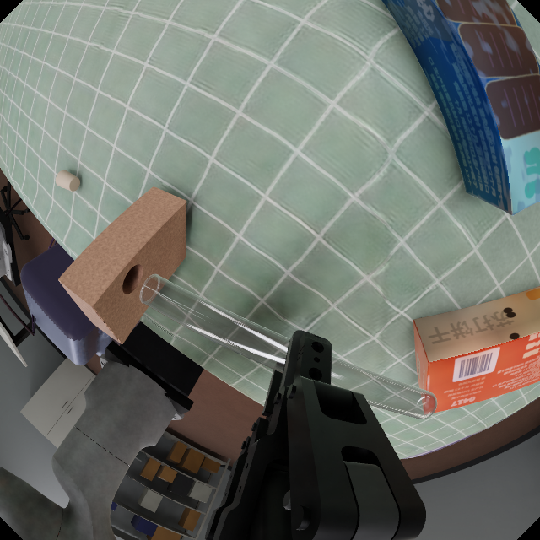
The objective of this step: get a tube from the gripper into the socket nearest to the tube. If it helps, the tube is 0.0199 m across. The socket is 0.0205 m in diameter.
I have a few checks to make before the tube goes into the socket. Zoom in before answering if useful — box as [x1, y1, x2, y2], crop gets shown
[80, 200, 240, 360]
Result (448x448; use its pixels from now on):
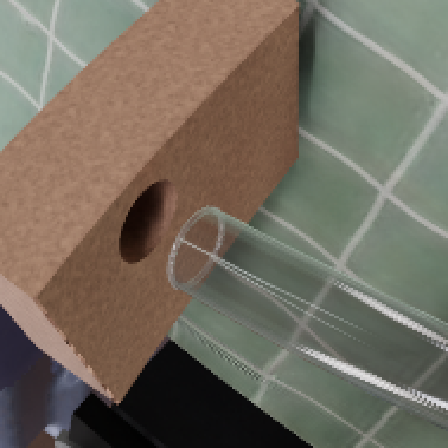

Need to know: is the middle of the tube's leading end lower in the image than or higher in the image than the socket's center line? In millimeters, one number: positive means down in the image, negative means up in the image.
0

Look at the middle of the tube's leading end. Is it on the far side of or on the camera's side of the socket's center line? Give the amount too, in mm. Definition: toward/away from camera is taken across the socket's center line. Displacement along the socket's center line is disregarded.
2 mm to the far side

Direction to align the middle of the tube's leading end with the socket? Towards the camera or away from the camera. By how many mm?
2 mm towards
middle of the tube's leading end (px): [194, 247]
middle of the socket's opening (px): [148, 222]
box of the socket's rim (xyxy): [119, 180, 176, 263]
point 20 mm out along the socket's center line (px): [219, 264]
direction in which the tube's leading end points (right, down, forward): [-0.91, -0.40, 0.08]
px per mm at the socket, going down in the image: 4.5

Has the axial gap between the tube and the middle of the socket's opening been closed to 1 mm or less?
no
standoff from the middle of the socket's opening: 12 mm
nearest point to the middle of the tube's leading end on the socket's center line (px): [191, 247]
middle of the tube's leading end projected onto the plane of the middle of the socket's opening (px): [152, 221]
